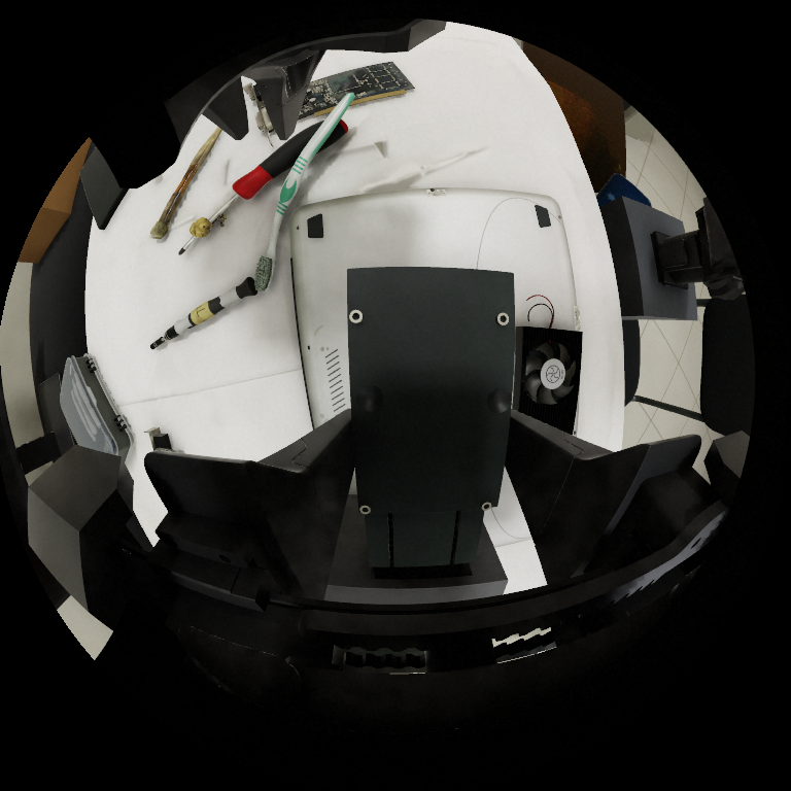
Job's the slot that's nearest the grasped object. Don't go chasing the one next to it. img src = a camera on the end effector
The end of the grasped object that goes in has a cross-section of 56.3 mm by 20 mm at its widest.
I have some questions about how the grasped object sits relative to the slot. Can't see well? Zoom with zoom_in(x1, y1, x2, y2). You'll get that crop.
zoom_in(160, 220, 620, 680)
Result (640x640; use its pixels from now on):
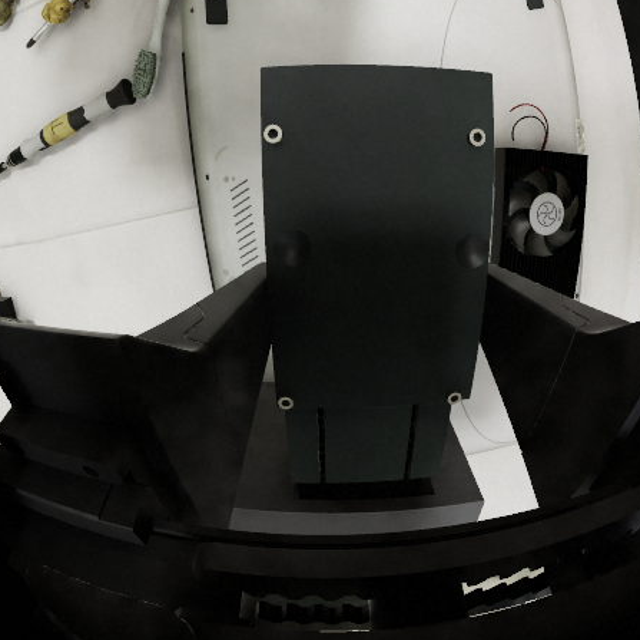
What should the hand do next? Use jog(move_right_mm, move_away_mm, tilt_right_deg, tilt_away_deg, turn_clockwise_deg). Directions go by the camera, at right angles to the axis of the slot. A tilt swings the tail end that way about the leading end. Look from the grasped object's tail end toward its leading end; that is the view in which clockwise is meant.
jog(0.3, 1.7, 1, 1, 0)
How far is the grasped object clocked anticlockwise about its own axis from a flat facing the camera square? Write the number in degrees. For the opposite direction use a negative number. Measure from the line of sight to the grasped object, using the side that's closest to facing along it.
+6.4
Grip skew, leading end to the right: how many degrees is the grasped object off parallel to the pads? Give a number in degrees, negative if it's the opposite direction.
+0.2
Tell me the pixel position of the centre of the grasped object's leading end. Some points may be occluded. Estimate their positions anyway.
[364, 464]
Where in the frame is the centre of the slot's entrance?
[363, 481]
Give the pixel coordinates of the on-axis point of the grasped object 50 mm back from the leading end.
[368, 359]
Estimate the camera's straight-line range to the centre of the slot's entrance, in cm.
17.2 cm
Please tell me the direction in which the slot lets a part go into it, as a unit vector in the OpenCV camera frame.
[0.00, 0.98, 0.21]
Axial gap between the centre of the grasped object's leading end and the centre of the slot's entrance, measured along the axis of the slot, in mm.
12.4 mm
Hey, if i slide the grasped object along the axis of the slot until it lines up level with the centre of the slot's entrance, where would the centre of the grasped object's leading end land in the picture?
[362, 484]
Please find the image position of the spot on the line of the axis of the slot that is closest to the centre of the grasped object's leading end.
[365, 461]
